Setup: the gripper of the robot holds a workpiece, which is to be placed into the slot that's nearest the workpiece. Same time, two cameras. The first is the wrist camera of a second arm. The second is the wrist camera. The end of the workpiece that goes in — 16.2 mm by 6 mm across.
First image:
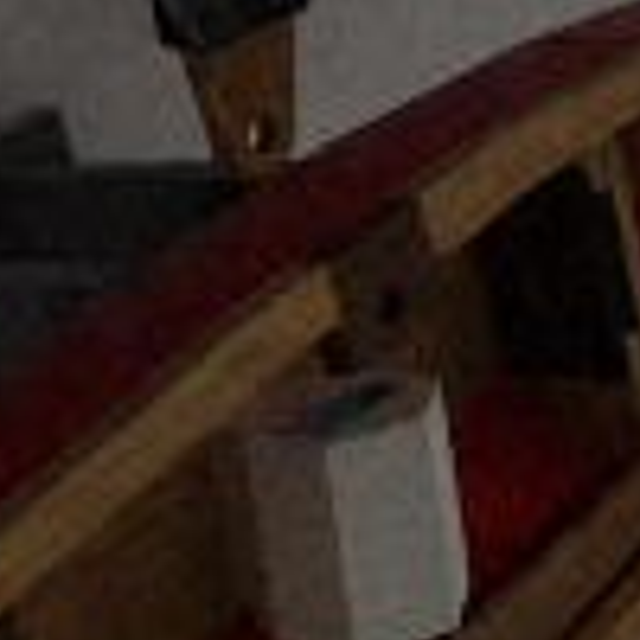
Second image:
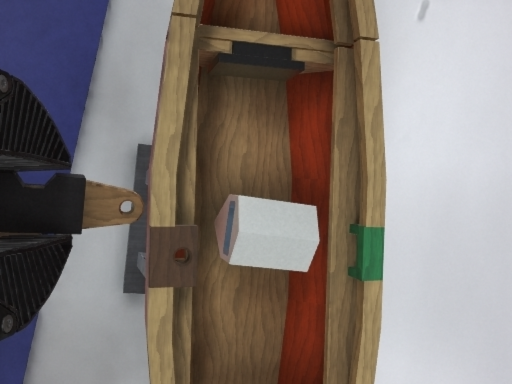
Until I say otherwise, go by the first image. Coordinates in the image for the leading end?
(259, 176)
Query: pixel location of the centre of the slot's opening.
(342, 408)
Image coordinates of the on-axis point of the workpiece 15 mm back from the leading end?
(245, 81)
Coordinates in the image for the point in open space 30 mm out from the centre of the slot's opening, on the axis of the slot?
(308, 216)
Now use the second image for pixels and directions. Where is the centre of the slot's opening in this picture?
(229, 227)
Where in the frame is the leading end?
(143, 207)
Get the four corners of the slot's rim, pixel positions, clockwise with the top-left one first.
(229, 205), (234, 206), (228, 250), (223, 248)
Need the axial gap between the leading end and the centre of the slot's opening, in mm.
34.8 mm
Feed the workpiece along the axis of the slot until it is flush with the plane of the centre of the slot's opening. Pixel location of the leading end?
(223, 217)
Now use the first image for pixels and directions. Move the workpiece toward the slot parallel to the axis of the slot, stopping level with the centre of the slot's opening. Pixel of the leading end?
(299, 394)
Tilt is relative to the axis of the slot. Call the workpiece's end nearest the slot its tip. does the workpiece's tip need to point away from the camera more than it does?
no
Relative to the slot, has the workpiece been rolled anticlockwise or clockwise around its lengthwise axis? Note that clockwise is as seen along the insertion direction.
Clockwise
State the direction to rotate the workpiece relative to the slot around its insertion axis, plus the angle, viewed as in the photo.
counterclockwise, 9°
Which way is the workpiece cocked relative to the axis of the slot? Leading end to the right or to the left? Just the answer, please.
Left
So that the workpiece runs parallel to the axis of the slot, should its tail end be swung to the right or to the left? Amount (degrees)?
Left, 2 degrees
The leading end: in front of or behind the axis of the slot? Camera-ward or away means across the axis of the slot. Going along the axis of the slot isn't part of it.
Behind
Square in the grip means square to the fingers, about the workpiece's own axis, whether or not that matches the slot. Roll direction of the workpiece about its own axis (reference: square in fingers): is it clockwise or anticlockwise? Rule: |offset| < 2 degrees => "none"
Clockwise
